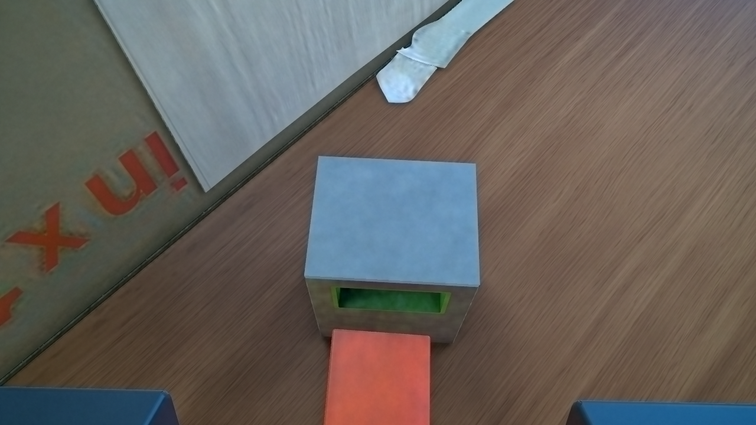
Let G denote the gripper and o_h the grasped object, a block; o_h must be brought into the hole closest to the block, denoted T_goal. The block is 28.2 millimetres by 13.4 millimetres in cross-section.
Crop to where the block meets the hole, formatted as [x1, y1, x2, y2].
[270, 215, 480, 425]
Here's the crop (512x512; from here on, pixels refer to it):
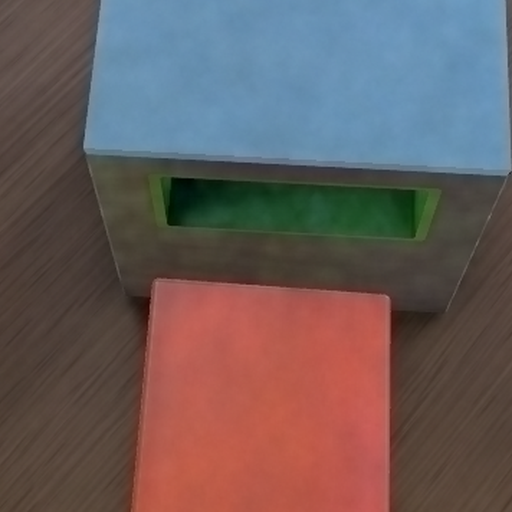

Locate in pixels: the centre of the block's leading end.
[268, 301]

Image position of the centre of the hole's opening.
[292, 209]

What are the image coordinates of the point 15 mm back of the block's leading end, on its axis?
[261, 427]

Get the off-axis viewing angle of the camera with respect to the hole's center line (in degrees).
70

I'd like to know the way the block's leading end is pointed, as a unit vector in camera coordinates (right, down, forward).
[0.05, -0.87, 0.49]

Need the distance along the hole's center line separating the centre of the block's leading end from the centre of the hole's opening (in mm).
13.1

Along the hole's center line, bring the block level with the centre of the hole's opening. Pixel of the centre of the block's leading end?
[273, 199]

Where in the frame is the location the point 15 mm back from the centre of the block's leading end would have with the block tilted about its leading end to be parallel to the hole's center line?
[261, 428]

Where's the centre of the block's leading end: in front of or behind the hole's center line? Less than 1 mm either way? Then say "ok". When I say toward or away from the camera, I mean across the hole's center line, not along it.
In front

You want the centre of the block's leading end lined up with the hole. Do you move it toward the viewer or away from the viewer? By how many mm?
3.0 mm away

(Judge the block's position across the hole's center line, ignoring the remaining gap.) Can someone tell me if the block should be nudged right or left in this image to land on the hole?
It should be nudged right.

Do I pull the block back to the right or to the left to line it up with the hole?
right

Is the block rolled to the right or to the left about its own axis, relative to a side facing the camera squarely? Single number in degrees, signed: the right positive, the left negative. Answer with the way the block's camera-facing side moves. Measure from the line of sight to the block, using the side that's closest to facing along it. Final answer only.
+4

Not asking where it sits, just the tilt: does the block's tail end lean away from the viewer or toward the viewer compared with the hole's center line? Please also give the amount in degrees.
1° toward

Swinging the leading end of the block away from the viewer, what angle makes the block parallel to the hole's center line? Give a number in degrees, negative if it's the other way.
-1

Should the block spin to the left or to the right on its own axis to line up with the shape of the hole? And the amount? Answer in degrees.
4° left

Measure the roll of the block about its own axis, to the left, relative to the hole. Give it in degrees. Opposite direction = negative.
-4

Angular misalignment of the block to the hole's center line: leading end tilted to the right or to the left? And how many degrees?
0°
